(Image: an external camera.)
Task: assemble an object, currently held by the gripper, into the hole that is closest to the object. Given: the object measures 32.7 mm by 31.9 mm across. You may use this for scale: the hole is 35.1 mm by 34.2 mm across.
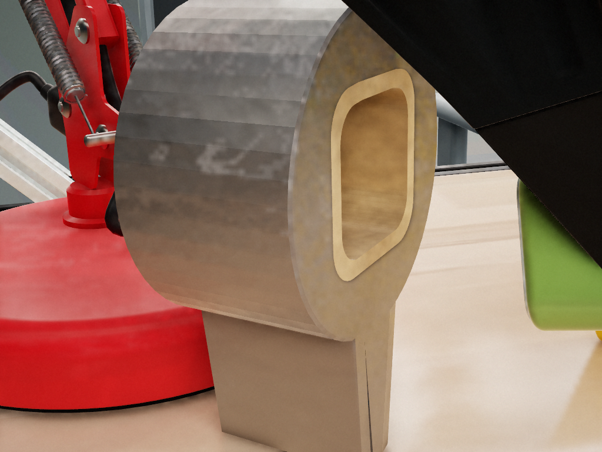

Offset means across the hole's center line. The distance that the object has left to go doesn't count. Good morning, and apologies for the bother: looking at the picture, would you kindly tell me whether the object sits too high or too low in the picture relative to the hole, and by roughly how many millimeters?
Too low, by 11.0 mm
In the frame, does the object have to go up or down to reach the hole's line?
It has to go up in the frame.
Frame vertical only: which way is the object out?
Toward the bottom
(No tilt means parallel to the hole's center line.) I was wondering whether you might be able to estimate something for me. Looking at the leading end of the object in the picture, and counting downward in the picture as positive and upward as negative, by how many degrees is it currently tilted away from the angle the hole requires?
+12°
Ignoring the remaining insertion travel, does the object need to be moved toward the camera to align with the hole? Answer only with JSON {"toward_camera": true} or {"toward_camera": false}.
{"toward_camera": false}
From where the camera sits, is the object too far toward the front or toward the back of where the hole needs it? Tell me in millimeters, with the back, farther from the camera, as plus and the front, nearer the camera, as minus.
-1.7 mm
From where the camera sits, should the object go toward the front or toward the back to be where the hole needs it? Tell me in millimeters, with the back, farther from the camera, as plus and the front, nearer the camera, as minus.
+1.7 mm
